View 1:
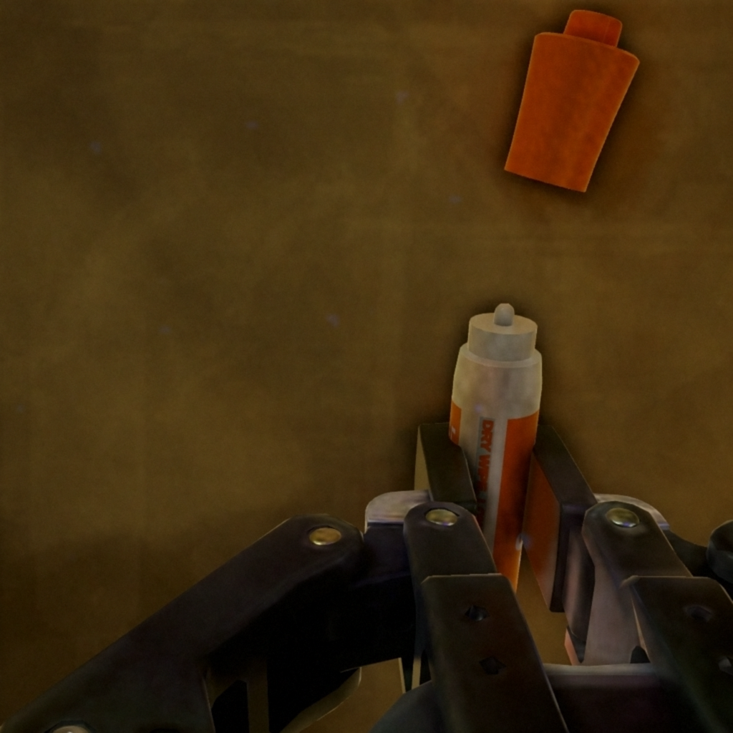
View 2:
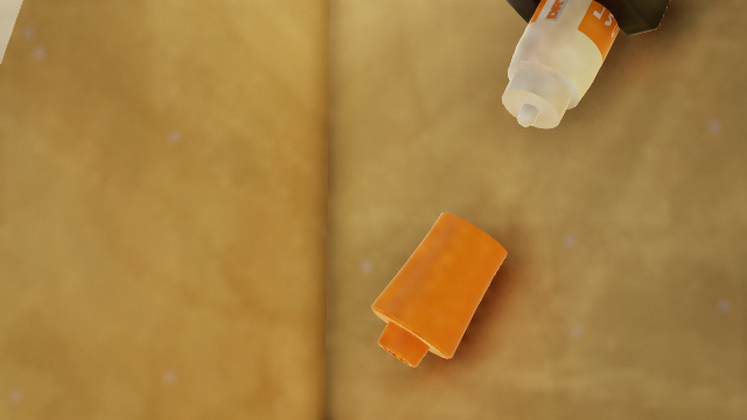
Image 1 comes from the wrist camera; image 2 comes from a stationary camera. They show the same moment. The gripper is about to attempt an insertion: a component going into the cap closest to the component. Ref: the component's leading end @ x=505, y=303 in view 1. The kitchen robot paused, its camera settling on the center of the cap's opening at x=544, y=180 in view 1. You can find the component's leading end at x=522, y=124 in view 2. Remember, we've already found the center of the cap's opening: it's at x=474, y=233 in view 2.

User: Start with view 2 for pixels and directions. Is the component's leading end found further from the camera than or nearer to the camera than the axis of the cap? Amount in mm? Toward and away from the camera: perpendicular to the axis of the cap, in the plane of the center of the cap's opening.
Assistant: 4.2 mm nearer
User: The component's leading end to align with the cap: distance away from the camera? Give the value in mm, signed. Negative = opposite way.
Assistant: 4.2
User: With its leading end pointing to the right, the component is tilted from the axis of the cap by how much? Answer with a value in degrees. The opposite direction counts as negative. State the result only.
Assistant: 5
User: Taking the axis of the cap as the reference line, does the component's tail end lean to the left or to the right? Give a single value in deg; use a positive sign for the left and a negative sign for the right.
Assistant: 5
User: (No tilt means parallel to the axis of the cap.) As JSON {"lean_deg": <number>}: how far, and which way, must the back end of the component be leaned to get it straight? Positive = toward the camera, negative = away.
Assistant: {"lean_deg": 12}
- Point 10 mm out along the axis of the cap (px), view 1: x=527, y=232
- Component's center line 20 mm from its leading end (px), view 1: x=495, y=400
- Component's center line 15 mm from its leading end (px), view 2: x=553, y=66
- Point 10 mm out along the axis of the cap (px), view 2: x=500, y=192
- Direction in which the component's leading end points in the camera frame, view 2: [-0.46, 0.81, -0.36]
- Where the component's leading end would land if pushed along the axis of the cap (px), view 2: x=460, y=220
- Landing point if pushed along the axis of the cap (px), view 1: x=544, y=181
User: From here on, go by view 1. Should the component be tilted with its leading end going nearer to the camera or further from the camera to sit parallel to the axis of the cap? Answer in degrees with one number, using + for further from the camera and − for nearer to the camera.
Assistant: 6
